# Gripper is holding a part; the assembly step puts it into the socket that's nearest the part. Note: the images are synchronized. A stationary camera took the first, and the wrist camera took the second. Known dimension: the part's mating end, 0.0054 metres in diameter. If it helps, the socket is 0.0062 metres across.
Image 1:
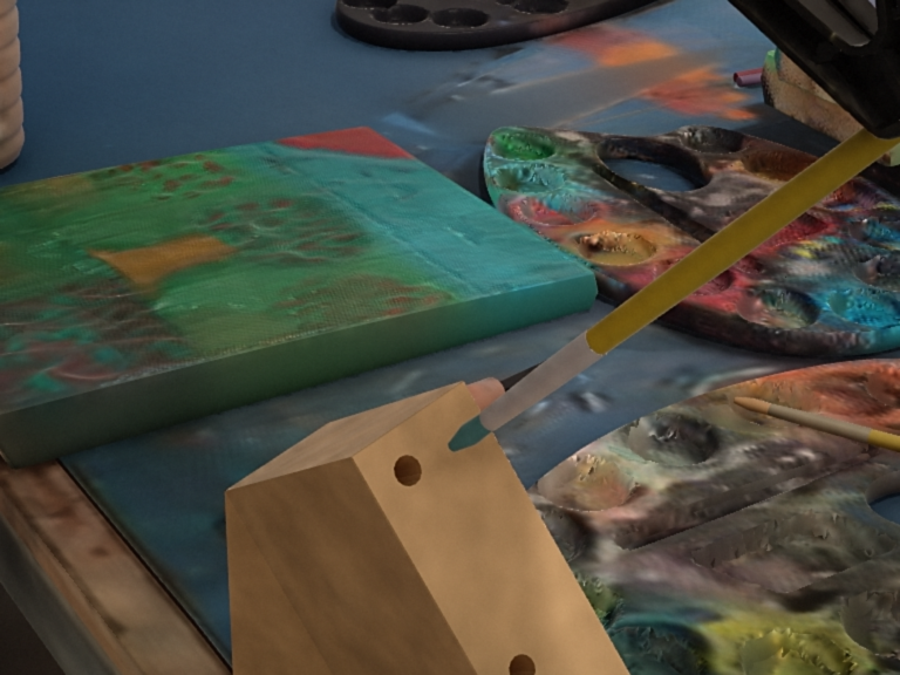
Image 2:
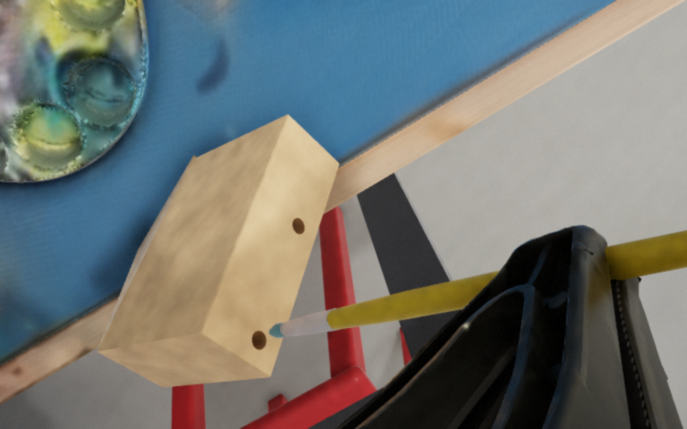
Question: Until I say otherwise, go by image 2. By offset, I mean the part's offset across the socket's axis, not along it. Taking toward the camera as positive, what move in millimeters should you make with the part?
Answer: -4.4 mm
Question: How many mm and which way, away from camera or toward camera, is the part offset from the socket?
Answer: 4.4 mm toward the camera.
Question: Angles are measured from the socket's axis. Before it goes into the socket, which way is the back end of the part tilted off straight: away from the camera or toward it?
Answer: The back end is tilted 20° toward the camera.
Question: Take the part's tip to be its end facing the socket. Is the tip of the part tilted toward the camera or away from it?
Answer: away
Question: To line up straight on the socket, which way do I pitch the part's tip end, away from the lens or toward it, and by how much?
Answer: Toward the lens, 20°
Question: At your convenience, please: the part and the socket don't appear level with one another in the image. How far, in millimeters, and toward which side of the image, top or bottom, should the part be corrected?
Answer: Toward the bottom, 1.9 mm
